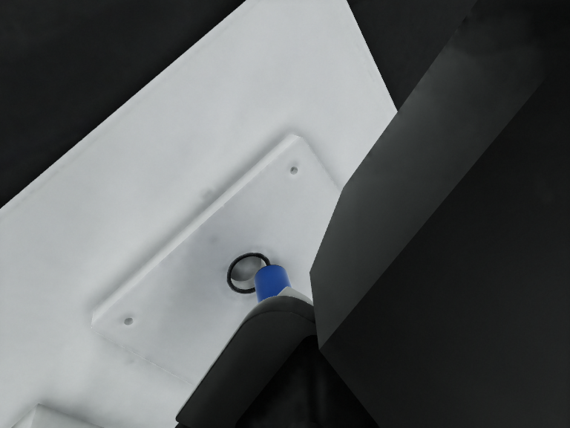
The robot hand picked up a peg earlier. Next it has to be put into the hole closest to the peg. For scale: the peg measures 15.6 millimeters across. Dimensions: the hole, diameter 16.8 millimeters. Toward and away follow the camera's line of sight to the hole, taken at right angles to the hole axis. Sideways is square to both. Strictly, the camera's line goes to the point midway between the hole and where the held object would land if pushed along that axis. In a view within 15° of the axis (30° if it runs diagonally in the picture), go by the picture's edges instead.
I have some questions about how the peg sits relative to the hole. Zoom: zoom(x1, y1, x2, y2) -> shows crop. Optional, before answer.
zoom(210, 210, 340, 340)
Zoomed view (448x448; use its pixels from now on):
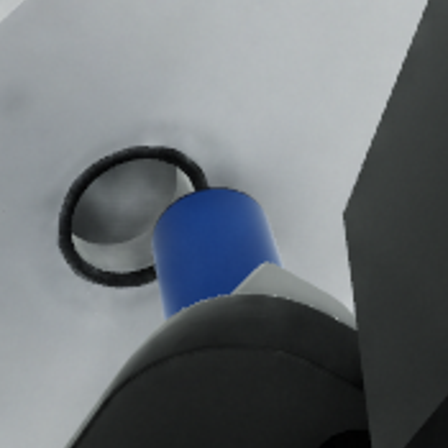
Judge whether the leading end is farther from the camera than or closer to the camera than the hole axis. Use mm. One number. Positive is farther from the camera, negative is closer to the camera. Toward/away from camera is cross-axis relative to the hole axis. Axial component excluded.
+7
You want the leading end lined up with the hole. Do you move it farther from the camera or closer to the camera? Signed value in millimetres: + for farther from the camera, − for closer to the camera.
-7
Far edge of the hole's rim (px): [165, 261]
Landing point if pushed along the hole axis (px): [203, 225]
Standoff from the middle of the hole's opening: 2 mm
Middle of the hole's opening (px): [135, 218]
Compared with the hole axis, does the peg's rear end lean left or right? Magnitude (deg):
Left, 13 degrees
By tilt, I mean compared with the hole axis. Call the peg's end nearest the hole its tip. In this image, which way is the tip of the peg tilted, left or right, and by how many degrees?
Right, 13 degrees
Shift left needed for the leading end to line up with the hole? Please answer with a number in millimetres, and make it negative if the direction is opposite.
+7
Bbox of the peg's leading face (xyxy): [151, 185, 268, 282]
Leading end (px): [210, 234]
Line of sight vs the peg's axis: 38 degrees
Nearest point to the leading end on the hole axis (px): [141, 227]
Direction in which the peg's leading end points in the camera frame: [-0.19, -0.44, 0.88]
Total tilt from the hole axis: 13 degrees
